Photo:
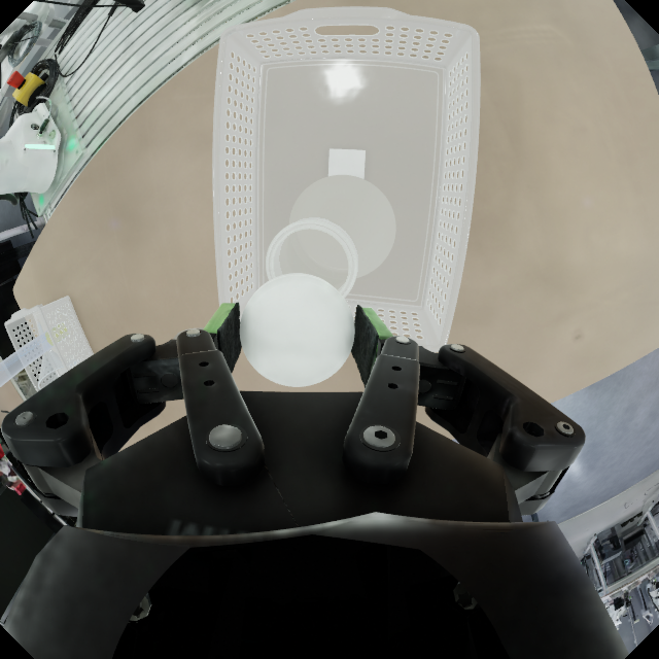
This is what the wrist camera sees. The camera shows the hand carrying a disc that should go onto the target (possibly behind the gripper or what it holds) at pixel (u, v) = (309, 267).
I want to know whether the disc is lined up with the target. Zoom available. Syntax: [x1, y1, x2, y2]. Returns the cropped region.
[200, 160, 490, 450]
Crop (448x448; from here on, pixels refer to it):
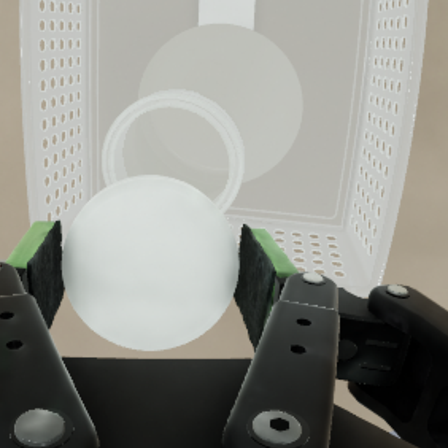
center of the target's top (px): [169, 166]
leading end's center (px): [150, 258]
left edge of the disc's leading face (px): [67, 258]
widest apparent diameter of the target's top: 144 px
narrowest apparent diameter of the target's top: 137 px
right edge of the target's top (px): [243, 169]
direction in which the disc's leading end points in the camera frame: [-0.11, -0.26, 0.96]
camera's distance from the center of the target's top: 14.7 cm
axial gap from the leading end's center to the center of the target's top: 9.8 mm
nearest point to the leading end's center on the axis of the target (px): [162, 174]
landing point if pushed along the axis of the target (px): [156, 246]
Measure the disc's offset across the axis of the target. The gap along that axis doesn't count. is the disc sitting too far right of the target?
no
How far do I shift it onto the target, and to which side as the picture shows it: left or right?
5.0 mm to the right
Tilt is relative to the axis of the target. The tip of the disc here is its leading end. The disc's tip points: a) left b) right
a
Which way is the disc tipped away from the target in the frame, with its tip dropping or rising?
dropping
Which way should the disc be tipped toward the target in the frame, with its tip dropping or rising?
rising
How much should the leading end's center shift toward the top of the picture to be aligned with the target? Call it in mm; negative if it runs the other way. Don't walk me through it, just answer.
27.4
